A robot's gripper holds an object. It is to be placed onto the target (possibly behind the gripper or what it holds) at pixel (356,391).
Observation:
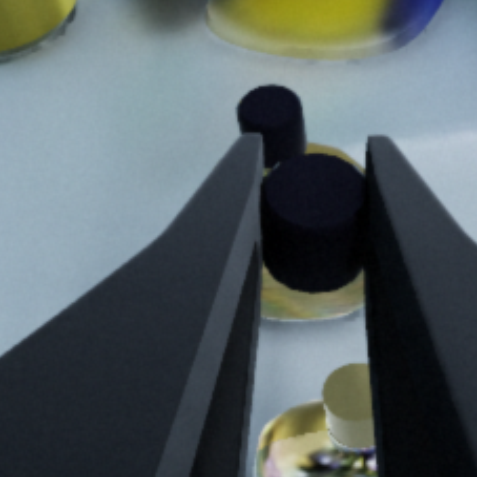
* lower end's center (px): [314, 252]
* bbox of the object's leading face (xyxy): [261, 212, 368, 295]
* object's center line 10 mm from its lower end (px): [315, 208]
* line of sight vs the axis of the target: 27°
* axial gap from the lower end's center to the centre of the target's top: 33.2 mm
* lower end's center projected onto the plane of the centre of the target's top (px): [334, 363]
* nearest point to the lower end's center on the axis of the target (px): [341, 284]
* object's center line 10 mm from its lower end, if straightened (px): [307, 208]
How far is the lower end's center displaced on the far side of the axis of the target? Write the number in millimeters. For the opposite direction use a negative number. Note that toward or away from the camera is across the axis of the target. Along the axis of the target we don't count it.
6.2
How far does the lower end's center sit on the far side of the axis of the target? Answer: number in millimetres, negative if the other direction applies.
6.2
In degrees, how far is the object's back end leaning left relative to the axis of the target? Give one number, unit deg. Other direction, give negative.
-6
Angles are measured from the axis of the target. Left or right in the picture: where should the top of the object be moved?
Left
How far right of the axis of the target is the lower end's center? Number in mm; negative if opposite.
-2.9
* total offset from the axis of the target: 6.9 mm
